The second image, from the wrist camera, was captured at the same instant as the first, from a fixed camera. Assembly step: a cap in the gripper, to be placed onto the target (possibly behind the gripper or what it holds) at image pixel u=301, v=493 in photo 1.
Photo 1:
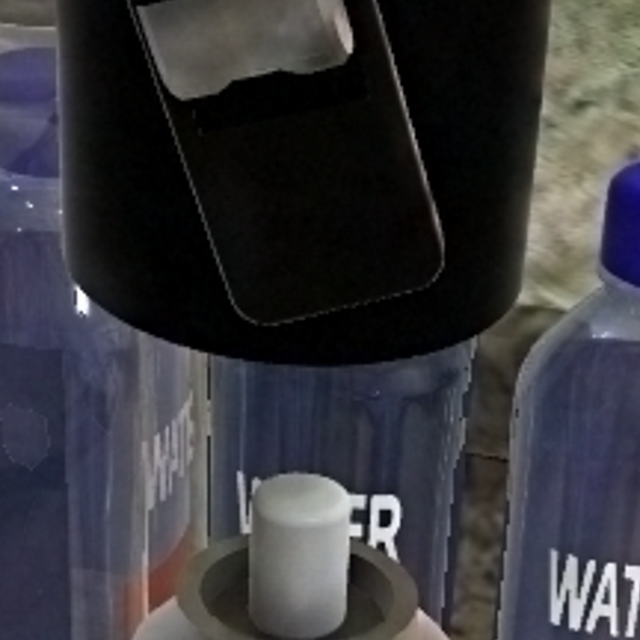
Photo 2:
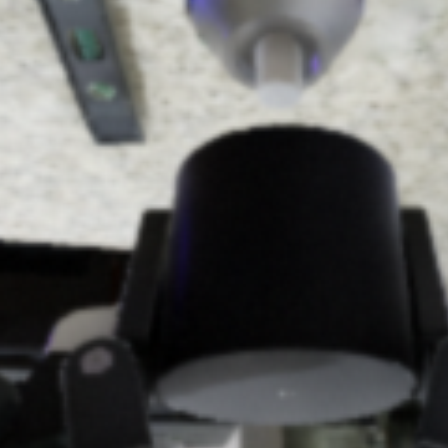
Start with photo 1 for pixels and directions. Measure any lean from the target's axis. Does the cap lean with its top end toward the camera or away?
toward
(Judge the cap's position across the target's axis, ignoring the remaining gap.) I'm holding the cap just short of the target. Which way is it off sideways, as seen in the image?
Left.
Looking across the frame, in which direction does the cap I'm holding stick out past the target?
To the left.
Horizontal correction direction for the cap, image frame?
right
